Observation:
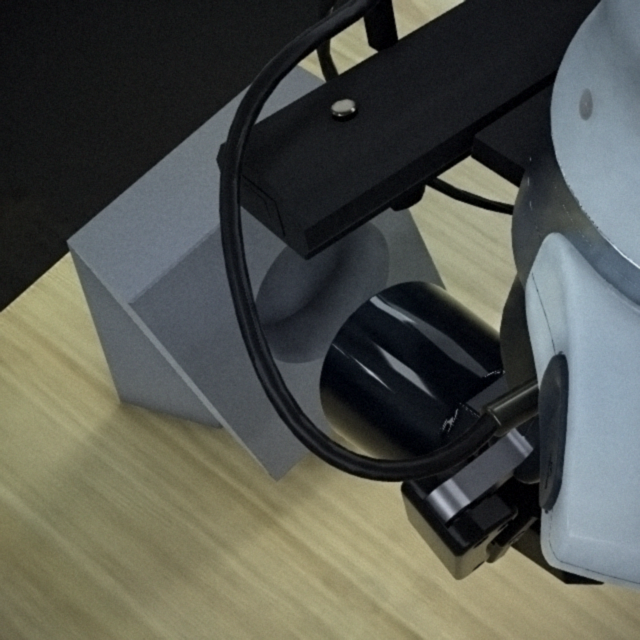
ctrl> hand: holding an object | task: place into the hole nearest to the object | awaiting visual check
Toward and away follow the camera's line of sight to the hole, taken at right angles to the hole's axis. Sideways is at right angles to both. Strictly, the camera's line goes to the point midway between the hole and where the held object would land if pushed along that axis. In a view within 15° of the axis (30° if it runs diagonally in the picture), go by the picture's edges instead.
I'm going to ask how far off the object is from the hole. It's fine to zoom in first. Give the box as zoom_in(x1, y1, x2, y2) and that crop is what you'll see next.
zoom_in(130, 200, 500, 570)
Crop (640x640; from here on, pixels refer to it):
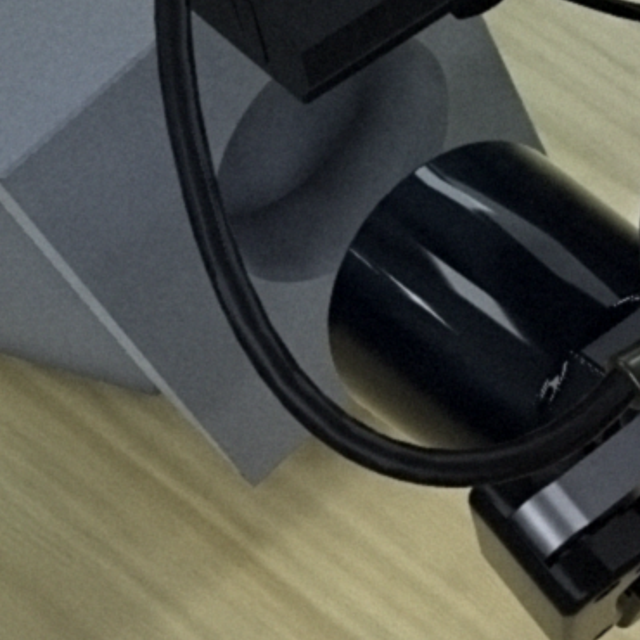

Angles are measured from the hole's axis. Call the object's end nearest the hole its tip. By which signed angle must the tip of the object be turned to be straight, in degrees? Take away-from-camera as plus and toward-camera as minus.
-6.6°

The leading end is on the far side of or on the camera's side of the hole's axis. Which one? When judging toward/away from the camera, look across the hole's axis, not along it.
camera's side

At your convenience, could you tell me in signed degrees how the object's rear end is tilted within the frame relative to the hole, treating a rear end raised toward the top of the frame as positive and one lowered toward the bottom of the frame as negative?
+2.7°

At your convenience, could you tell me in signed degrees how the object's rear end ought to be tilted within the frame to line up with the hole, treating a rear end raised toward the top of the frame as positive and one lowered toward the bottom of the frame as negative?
-2.7°
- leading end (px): (454, 281)
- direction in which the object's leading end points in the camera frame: [-0.55, -0.40, 0.73]
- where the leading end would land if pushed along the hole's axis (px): (306, 159)
